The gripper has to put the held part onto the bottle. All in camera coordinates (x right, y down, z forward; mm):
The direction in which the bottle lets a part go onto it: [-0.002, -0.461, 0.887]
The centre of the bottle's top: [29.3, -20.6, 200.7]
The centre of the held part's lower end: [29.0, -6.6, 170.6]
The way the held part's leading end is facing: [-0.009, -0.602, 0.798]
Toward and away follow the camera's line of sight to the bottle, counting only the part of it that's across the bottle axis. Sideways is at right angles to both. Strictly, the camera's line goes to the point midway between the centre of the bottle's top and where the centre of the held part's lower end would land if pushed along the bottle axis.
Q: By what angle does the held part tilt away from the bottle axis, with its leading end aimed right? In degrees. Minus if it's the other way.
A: 3

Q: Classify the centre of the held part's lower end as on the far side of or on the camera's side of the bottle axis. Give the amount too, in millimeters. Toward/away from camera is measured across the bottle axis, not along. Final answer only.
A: 1.5 mm to the camera's side

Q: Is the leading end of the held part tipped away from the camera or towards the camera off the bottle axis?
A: Towards
